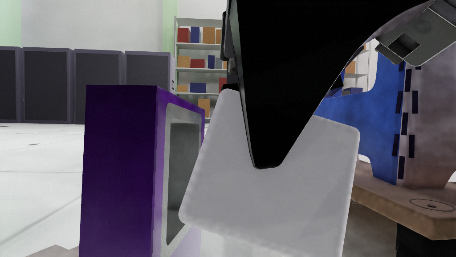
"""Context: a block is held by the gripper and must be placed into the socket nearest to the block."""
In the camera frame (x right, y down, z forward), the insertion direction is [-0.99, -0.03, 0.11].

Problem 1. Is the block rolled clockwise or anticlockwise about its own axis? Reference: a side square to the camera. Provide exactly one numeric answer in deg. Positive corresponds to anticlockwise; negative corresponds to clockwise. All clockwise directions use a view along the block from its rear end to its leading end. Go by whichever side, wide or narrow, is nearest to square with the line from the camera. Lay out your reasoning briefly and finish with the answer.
Across its leading end, its midline runs from (183, 215) to (219, 110)
Square to the camera, that would run from (184, 214) to (219, 107)
So it's rolled about 9° clockwise
Answer: -9

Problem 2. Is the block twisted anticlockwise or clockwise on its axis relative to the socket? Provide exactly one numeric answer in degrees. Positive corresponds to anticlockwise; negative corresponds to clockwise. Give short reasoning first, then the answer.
Across its leading end, its midline runs from (183, 215) to (219, 110)
Matched to the socket, that would run from (185, 213) to (219, 106)
So it's rolled about 17° clockwise
Answer: -17

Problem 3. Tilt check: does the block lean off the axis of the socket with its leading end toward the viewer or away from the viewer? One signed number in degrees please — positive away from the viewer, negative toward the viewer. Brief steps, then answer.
If it were straight, the block would be seen about 78° from end-on
It's seen about 85° from end-on
Its rear end leans 85 - 78 = 7° away from the viewer, so its leading end points toward the viewer
Answer: -7

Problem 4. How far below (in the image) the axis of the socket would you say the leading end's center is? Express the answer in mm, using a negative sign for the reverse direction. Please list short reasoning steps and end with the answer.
Leading end at (202, 159), socket at (186, 173)
Gap along the axis ≈ 15.2 mm
Pushed straight in, it lands at (177, 158)
Its miss has a component of 14.1 px toward the top of the picture
Scale that way ≈ 1.6 px/mm
Offset = 14.1 / 1.6 = 8.8 mm
Answer: -8.8

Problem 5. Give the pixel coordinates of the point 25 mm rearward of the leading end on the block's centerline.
(243, 172)

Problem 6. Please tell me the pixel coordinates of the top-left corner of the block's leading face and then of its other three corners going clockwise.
(221, 86), (218, 126), (188, 214), (175, 218)

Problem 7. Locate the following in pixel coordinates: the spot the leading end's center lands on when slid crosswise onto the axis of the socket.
(208, 174)

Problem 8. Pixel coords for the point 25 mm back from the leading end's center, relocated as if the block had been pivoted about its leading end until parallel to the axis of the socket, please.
(245, 161)
